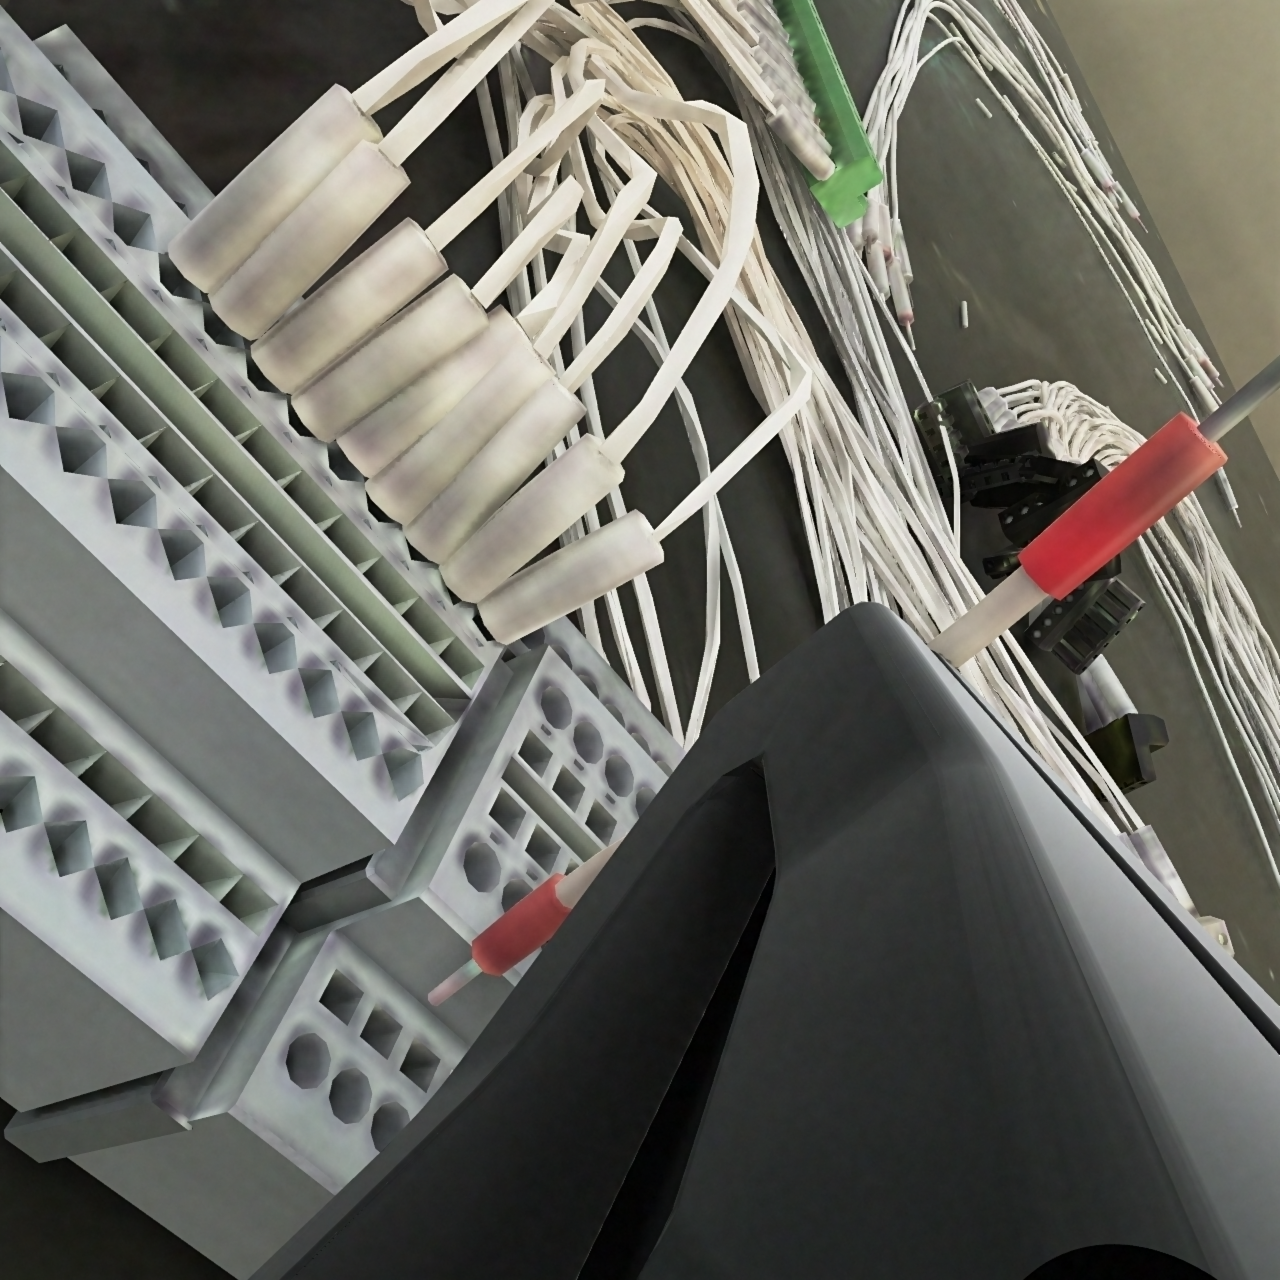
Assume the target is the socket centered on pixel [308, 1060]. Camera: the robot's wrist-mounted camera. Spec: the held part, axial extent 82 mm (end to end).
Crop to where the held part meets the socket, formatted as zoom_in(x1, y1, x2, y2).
zoom_in(220, 670, 760, 1210)
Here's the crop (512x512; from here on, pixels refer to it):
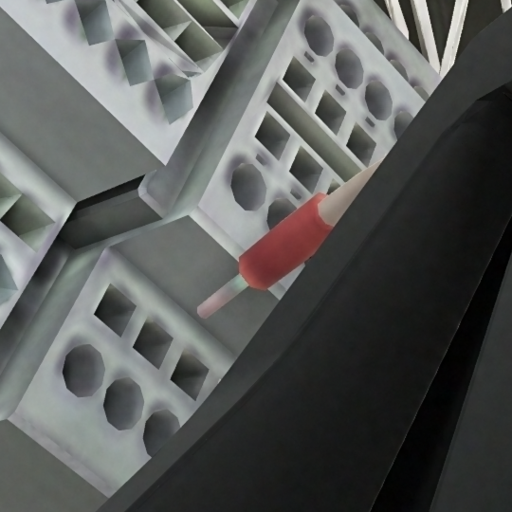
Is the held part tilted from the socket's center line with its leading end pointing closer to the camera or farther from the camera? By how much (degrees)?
3° farther
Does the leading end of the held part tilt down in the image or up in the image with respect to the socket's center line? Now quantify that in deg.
14° down
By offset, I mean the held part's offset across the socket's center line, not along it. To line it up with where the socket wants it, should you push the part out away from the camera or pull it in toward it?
Pull in
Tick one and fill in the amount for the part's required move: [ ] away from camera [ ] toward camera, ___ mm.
Toward camera, 5.8 mm
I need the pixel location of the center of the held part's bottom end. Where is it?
(202, 312)
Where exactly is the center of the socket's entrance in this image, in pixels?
(83, 370)
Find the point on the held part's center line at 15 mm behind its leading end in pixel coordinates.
(305, 233)
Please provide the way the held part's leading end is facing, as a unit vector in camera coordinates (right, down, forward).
[-0.64, 0.56, 0.53]
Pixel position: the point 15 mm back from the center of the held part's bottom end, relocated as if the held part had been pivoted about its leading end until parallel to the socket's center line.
(327, 275)
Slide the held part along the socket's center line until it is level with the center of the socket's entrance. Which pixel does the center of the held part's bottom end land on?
(129, 333)
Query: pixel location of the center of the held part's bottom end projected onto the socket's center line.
(157, 350)
